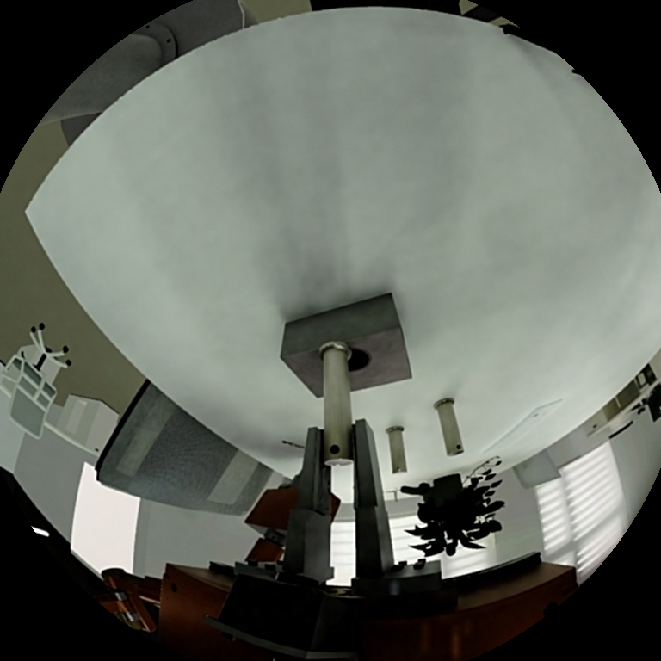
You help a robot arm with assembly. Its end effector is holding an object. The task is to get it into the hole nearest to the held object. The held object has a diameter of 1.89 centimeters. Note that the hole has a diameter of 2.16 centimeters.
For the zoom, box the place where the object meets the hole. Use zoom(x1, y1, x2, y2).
zoom(250, 340, 420, 510)
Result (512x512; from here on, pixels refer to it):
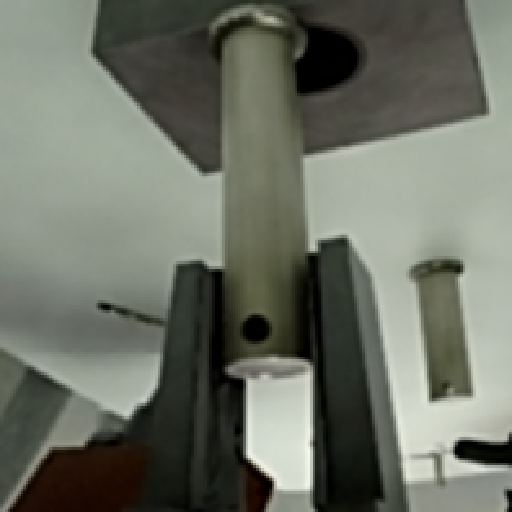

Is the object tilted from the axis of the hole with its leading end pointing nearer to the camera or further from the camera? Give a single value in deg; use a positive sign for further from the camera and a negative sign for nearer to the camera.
1

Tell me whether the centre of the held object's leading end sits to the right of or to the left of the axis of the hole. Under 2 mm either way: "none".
Left

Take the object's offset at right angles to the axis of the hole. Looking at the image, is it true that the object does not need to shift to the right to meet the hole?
No

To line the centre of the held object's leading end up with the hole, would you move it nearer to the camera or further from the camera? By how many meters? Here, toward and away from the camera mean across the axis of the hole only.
Further, 0.0099 m

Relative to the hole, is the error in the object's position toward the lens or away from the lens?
Toward the lens
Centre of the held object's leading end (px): [257, 34]
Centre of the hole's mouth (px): [305, 62]
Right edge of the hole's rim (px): [358, 59]
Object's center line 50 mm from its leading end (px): [268, 287]
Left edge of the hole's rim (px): [251, 65]
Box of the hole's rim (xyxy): [251, 28, 358, 92]
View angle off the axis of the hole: 54°
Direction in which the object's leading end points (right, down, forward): [-0.02, -0.72, 0.69]

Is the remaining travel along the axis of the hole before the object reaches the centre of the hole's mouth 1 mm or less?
Yes
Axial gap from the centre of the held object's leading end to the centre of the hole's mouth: 0.0002 m
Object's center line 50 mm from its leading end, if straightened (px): [263, 288]
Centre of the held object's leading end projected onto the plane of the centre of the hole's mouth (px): [257, 34]
